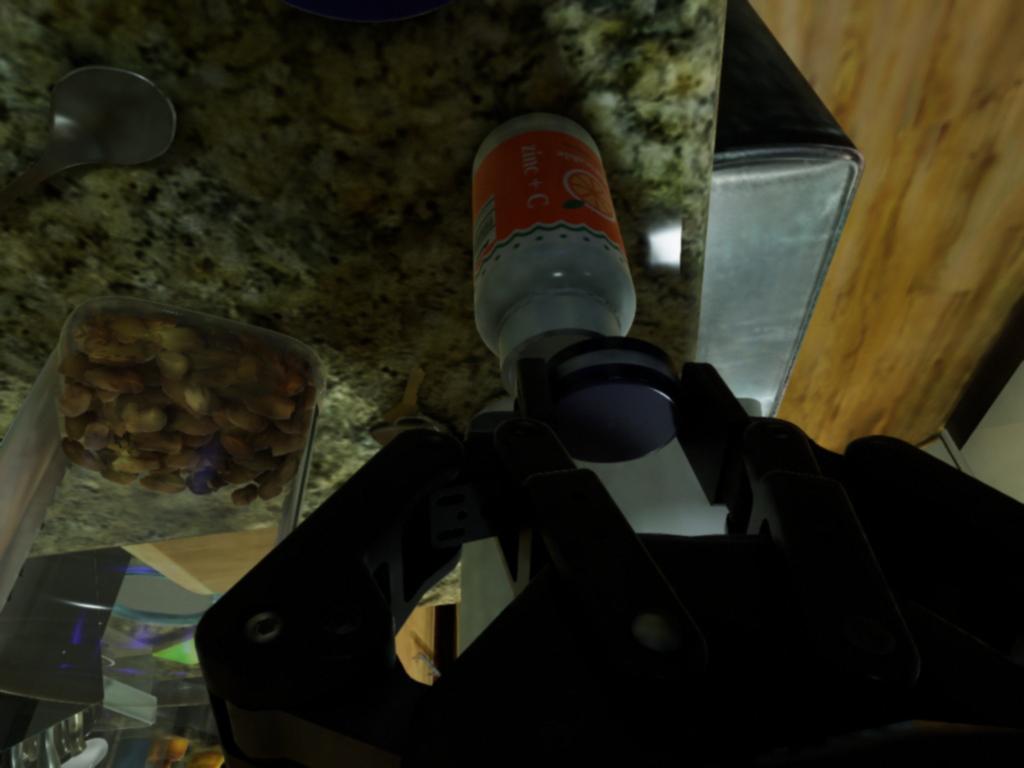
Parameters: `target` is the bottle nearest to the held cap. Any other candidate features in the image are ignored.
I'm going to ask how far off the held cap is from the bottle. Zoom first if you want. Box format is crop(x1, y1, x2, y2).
crop(430, 170, 790, 530)
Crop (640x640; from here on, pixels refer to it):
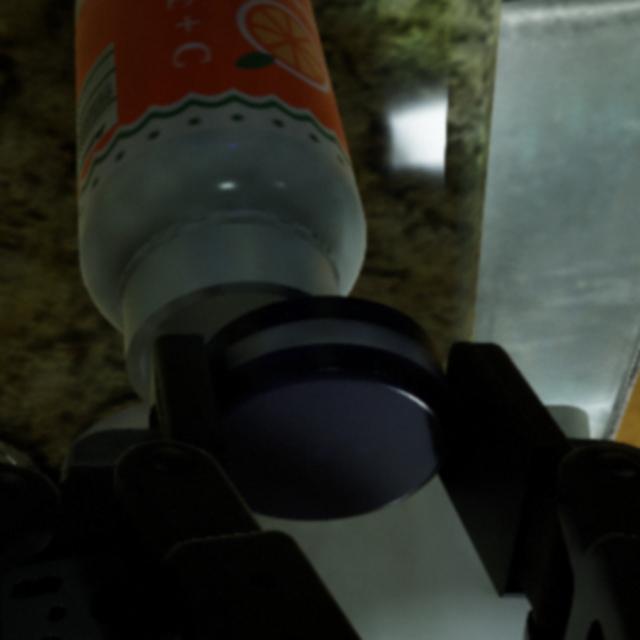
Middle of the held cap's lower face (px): (313, 380)
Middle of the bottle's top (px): (236, 359)
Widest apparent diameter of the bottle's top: 224 px
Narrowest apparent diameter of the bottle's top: 142 px
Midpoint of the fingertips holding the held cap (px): (318, 391)
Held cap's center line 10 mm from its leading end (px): (318, 430)
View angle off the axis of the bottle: 49.8°
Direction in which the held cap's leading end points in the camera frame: [0.01, -0.77, 0.64]
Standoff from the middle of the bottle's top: 4.9 mm
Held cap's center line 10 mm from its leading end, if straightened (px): (323, 430)
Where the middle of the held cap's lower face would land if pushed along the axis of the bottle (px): (309, 357)
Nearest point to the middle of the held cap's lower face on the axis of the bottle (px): (239, 382)
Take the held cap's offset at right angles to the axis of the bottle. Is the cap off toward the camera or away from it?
away
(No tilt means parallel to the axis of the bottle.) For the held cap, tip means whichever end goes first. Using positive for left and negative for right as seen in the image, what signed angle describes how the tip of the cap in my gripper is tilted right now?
-3.5°
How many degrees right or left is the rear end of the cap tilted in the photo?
3.5° left.
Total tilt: 3.6°
